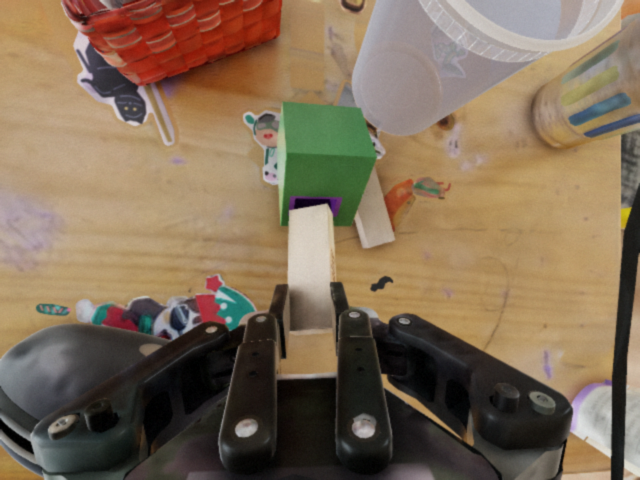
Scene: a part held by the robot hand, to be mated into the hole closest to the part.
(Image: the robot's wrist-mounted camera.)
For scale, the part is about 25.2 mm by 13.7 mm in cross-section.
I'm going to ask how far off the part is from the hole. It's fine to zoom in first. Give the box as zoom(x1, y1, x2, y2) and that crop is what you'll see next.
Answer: zoom(210, 180, 420, 390)
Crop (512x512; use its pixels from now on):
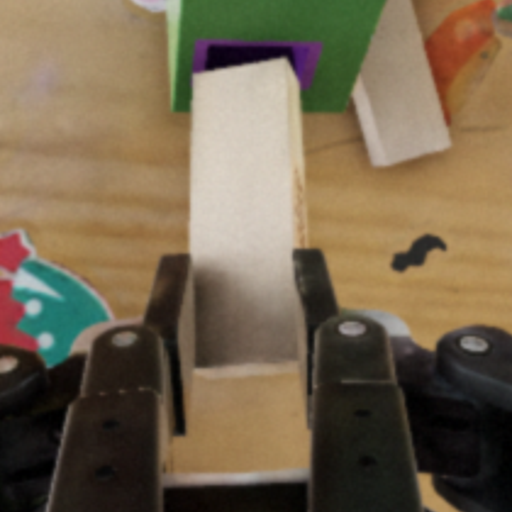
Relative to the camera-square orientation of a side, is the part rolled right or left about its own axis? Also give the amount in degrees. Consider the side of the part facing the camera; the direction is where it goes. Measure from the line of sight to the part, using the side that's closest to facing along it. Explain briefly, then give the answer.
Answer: Across its leading end, its midline runs from (201, 86) to (293, 70)
Square to the camera, that would run from (198, 79) to (294, 77)
So it's rolled about 17° left
Final answer: 17° left
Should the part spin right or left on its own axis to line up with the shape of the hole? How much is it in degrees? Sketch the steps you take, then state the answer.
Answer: Across its leading end, its midline runs from (201, 86) to (293, 70)
Matched to the hole, that would run from (198, 75) to (294, 81)
So it's rolled about 25° left
Final answer: 25° right
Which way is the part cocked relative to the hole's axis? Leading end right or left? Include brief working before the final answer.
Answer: Leading end at (246, 78)
50 mm back along its center line: (249, 262)
If it were straight, that would be at (268, 248)
The difference has a component of 20.6 px left
At about 4.4 px/mm, that's 20.6 / 4.4 = 4.7 mm
Its tail end leans asin(4.7 / 50) = 5° that way, so its leading end points right
Final answer: right
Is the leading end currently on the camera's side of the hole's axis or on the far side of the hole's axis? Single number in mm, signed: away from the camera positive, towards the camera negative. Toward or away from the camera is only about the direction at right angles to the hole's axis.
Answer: -0.4
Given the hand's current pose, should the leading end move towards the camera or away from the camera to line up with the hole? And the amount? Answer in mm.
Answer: 0.4 mm away
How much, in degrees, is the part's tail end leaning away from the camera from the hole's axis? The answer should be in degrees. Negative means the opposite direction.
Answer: 9
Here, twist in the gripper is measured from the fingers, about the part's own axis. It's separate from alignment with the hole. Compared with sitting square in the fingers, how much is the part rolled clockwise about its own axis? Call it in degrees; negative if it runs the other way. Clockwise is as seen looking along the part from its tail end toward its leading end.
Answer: -17
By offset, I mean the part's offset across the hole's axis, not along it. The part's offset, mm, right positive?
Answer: -2.7 mm
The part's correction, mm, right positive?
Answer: 2.7 mm
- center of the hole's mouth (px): (255, 65)
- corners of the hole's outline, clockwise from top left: (207, 44), (309, 47), (299, 84), (203, 83)
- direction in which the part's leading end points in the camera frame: [-0.03, -0.90, 0.44]
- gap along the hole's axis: 4.3 mm
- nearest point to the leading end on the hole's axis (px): (257, 77)
